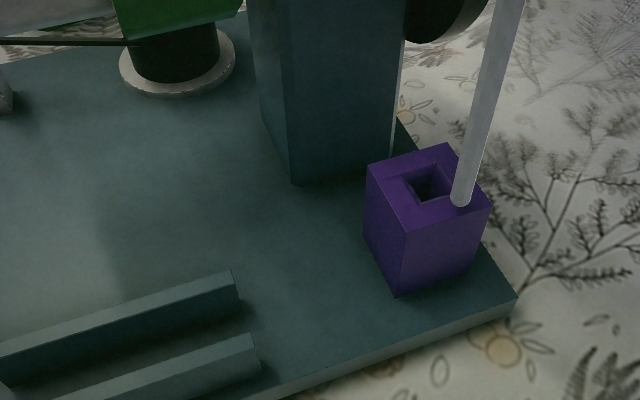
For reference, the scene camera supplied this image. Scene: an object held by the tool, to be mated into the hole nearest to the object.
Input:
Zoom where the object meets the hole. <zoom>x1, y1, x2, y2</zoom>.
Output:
<zoom>350, 70, 560, 280</zoom>
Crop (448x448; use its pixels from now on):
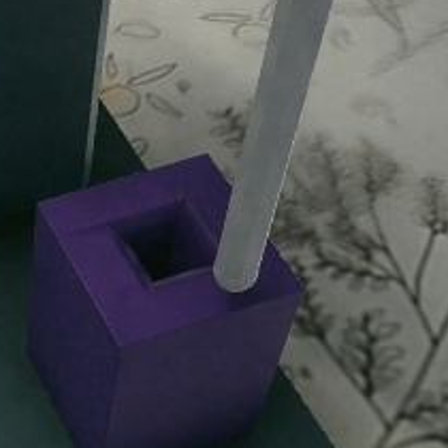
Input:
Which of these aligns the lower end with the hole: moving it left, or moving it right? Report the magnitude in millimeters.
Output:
9.1 mm left
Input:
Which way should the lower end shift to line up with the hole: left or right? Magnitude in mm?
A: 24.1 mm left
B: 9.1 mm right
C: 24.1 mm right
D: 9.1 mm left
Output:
D
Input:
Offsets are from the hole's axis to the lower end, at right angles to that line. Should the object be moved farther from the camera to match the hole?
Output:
Yes
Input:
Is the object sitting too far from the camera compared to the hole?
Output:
No
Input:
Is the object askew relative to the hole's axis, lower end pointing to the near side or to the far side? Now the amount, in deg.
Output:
0 degrees
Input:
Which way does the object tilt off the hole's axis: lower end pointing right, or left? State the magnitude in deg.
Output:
1 degree right
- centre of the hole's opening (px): (166, 243)
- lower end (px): (232, 283)
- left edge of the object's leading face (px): (212, 279)
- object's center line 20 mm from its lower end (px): (261, 170)
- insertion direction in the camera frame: [0.02, 0.63, 0.78]
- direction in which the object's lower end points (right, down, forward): [0.03, 0.63, 0.77]
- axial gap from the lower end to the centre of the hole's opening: 2.7 mm
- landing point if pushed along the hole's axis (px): (228, 297)
